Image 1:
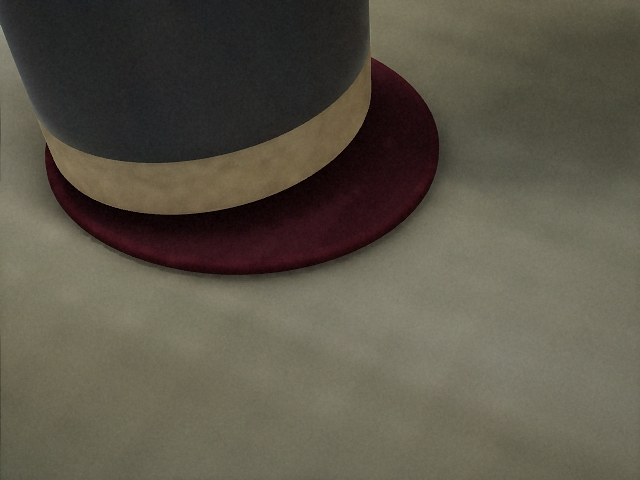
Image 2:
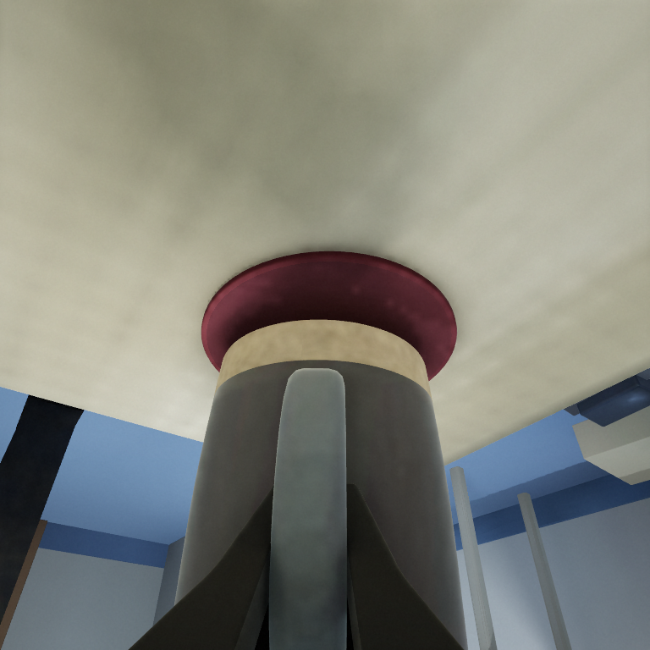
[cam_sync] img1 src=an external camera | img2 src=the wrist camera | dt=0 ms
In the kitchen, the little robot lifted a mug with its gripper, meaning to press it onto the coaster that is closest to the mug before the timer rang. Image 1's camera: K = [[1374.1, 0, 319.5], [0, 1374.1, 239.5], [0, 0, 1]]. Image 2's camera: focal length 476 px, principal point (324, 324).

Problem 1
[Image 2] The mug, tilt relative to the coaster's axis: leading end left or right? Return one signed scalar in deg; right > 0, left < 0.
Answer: 1
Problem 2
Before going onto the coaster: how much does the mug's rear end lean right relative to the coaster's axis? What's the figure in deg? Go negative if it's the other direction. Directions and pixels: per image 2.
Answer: -1
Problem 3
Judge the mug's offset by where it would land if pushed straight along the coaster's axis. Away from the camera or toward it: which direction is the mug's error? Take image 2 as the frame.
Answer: Away from the camera.
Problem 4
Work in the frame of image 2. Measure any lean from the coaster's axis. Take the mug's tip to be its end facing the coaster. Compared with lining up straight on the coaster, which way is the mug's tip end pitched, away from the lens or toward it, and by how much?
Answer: Toward the lens, 7°
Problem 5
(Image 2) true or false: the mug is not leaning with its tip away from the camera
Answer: true
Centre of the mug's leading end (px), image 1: (211, 113)
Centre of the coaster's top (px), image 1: (244, 135)
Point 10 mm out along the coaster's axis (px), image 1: (242, 99)
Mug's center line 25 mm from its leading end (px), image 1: (190, 20)
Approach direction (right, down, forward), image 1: [0.00, 0.76, 0.65]
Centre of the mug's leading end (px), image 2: (324, 372)
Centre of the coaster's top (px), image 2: (328, 349)
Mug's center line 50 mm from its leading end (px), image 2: (321, 516)
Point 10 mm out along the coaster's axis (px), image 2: (328, 372)
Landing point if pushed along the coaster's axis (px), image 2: (324, 360)
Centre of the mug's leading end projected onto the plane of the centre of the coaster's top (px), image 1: (212, 132)
